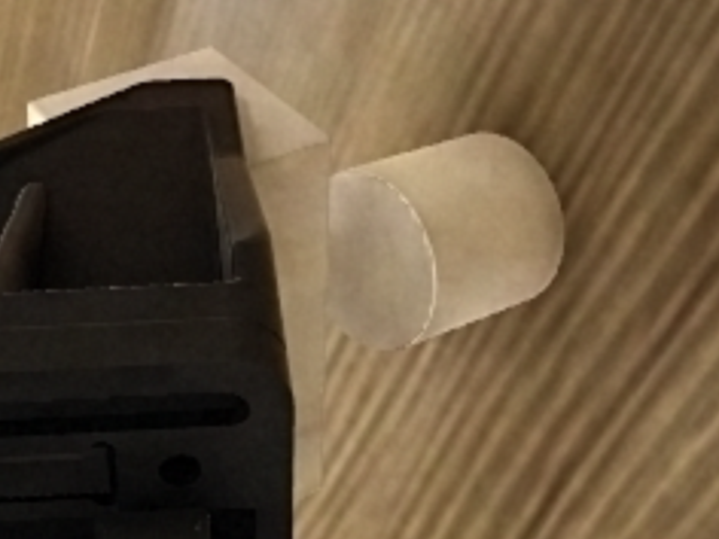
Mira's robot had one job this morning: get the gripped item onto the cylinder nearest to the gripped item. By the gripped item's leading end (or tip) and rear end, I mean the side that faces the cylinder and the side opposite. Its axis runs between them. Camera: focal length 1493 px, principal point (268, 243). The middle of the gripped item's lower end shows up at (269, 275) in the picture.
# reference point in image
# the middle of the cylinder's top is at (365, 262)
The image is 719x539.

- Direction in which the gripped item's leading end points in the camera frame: [0.84, -0.32, 0.44]
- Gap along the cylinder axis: 20 mm
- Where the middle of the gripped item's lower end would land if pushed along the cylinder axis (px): (368, 242)
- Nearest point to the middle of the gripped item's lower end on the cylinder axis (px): (266, 296)

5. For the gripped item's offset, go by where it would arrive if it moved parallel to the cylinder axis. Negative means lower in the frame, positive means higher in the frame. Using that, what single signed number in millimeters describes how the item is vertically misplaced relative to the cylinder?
+3 mm

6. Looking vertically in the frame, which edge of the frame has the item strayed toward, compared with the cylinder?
The top edge

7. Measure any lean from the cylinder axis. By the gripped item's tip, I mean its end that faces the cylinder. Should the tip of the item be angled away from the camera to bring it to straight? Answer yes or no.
yes

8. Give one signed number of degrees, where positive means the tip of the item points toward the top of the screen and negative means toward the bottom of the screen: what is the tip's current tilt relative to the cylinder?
3

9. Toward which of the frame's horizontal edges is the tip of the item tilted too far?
Toward the top edge

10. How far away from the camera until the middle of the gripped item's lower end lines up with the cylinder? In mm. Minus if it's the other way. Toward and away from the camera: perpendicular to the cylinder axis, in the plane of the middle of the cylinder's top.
+2

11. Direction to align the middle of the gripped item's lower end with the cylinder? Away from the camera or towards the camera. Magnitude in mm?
2 mm away
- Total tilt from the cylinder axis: 12 degrees
